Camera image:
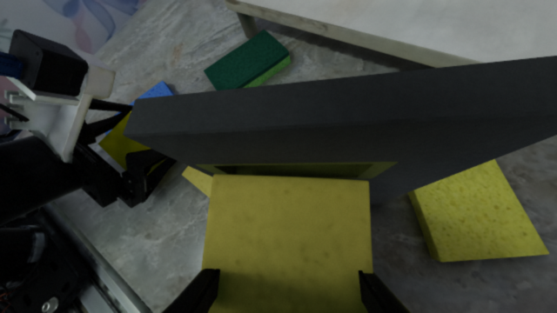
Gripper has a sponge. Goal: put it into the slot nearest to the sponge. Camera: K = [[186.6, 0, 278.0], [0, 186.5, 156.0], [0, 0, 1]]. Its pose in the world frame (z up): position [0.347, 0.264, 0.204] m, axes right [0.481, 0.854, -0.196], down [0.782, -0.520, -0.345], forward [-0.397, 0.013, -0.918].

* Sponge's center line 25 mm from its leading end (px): (287, 233)
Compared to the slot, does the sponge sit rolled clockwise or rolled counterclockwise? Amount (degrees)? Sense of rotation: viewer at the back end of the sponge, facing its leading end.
10 degrees clockwise
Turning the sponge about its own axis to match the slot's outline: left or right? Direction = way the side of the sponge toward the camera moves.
Left
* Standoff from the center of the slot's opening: 3.3 mm
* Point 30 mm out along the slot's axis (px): (287, 238)
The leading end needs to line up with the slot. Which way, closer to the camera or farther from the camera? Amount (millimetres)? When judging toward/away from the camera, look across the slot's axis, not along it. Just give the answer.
2.7 mm closer
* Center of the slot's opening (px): (289, 171)
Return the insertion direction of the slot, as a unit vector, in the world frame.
[-0.84, 0.54, 0.00]
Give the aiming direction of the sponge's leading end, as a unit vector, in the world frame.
[-0.84, 0.54, 0.08]
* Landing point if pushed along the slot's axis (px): (289, 173)
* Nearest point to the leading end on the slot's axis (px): (289, 178)
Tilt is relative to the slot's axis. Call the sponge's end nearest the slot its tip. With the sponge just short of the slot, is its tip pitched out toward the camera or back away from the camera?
Out toward the camera
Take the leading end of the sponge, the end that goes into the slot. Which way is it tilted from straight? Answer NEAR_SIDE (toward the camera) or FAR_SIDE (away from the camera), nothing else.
NEAR_SIDE
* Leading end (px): (289, 179)
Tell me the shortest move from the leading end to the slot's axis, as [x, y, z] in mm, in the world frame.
[0.3, 0.5, 2.6]
